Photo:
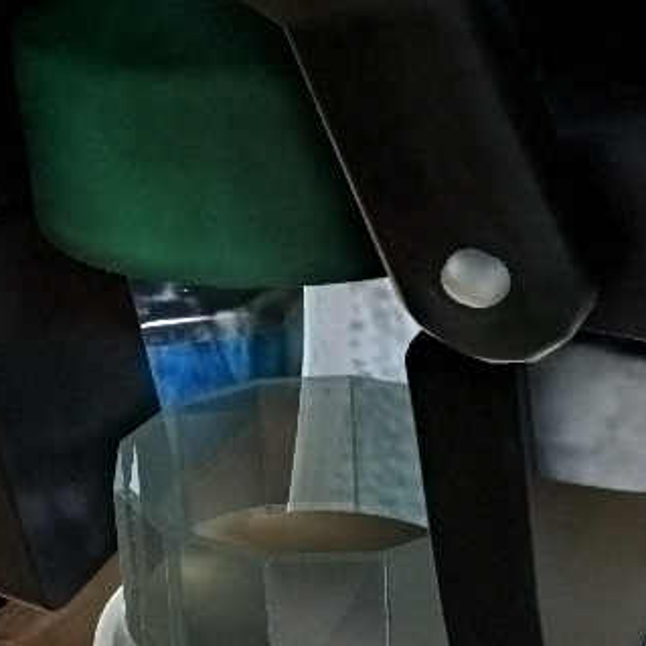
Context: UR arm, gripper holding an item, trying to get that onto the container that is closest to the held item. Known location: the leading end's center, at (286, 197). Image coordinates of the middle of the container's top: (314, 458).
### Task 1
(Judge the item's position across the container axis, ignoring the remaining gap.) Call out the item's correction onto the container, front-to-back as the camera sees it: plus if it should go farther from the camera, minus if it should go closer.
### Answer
+2.4 mm
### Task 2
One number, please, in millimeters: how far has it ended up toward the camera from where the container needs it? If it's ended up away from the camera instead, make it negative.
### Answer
+2.4 mm
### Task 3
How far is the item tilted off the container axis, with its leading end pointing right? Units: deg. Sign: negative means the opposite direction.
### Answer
0
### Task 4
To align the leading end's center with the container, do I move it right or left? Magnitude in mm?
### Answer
1.1 mm right
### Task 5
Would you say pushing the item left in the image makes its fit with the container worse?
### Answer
Yes
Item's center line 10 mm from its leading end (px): (280, 75)
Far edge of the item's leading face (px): (283, 129)
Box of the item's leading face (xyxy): [36, 127, 553, 290]
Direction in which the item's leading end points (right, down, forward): [0.12, 0.94, 0.31]
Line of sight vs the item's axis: 72°
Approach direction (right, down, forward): [0.12, 0.94, 0.31]
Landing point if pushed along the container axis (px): (301, 472)
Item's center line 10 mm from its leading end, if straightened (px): (279, 75)
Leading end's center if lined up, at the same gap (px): (299, 187)
